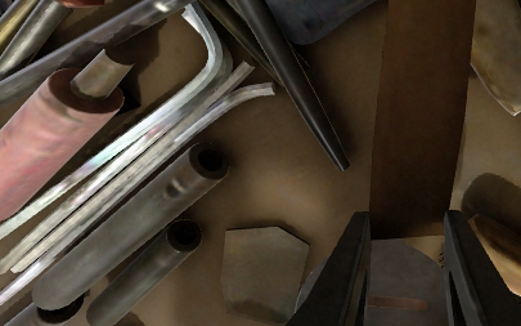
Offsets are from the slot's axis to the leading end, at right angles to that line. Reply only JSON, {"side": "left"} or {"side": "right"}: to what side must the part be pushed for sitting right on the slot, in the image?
{"side": "left"}

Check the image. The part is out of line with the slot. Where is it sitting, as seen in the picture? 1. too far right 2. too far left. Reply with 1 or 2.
1

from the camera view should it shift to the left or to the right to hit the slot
to the left

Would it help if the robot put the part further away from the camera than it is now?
No

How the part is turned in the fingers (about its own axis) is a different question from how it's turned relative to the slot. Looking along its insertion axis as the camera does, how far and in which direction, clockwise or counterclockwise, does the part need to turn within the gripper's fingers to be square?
It needs to turn 5.7° clockwise in the fingers.

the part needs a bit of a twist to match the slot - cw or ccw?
cw

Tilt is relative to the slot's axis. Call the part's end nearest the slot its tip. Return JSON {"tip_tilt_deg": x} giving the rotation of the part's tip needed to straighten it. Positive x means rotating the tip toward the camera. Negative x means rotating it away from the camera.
{"tip_tilt_deg": 15.1}
